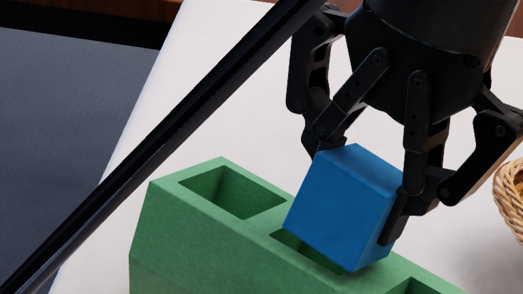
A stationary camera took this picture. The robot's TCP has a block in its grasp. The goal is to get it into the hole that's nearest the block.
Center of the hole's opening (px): (325, 243)
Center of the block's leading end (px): (334, 242)
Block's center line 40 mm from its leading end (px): (364, 182)
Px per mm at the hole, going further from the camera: 0.7
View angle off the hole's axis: 64°
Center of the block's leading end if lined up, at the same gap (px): (329, 230)
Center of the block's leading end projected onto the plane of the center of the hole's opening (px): (330, 256)
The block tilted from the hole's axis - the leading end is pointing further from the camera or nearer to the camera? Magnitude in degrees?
Nearer, 4°
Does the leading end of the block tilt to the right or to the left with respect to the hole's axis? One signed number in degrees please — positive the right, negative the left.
-6
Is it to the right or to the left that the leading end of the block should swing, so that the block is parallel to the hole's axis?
Right
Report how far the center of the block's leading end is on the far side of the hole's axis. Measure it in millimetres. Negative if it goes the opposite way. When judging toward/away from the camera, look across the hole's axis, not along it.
-13
